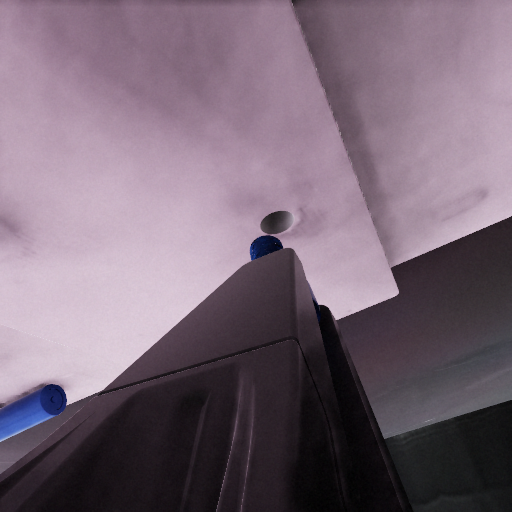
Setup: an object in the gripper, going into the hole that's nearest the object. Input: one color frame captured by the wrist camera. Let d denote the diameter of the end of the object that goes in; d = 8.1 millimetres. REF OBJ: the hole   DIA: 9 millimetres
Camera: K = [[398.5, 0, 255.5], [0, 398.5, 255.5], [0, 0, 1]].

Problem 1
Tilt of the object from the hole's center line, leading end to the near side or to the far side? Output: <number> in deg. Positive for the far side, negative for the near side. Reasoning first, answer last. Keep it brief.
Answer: If it were straight, the object would be seen about 55° from end-on
It's seen about 29° from end-on
Its back end leans 55 - 29 = 26° to the near side, so its leading end points to the far side
=> 26
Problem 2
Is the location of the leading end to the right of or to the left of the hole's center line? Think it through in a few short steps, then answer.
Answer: Leading end at (265, 249), hole at (277, 223)
Gap along the axis ≈ 9.0 mm
Pushed straight in, it lands at (257, 221)
Its miss has a component of 18.3 px left
Scale that way ≈ 3.86 px/mm
Offset = 18.3 / 3.86 = 4.7 mm
=> left
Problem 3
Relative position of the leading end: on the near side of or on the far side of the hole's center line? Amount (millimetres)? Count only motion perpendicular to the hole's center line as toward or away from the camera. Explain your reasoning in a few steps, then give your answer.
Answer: Leading end at (265, 249), hole at (277, 223)
Gap along the axis ≈ 9.0 mm
Pushed straight in, it lands at (257, 221)
Its miss has a component of 7.9 px to the near side
Scale that way ≈ 2.41 px/mm
Offset = 7.9 / 2.41 = 3.3 mm
=> 3.3 mm to the near side
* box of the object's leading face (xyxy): [249, 233, 282, 263]
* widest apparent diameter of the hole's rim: 34 px
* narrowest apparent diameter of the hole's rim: 21 px
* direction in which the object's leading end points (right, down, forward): [-0.12, -0.48, 0.87]
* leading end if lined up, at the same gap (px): (286, 250)
